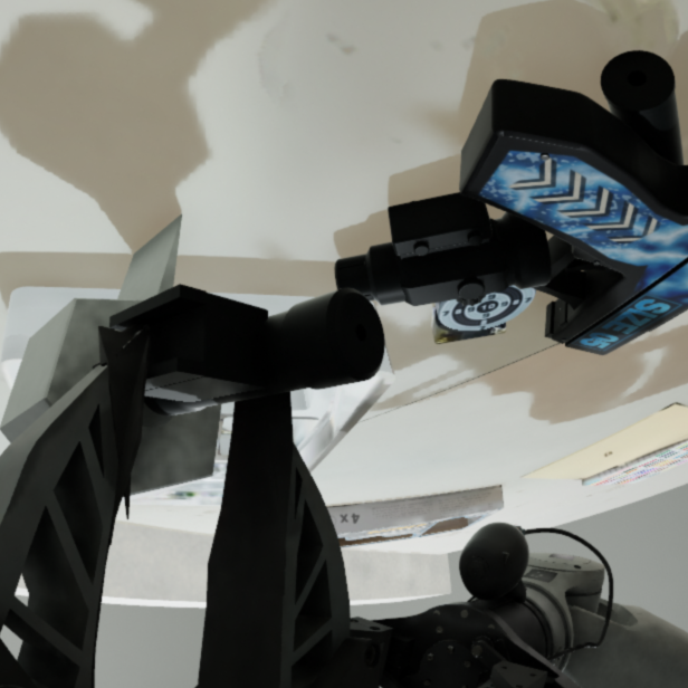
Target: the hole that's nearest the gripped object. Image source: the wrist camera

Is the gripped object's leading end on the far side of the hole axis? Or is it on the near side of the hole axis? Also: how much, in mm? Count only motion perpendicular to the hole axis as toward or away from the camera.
far side, 2 mm

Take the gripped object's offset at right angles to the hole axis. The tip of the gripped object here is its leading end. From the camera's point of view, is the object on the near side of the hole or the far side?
The far side.

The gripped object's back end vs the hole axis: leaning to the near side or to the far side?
near side
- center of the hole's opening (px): (145, 389)
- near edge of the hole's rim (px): (117, 404)
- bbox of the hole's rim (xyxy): [112, 352, 177, 427]
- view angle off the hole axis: 41°
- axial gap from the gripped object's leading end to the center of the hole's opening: 4 mm
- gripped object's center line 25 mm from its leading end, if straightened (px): (227, 348)
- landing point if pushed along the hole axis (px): (153, 388)
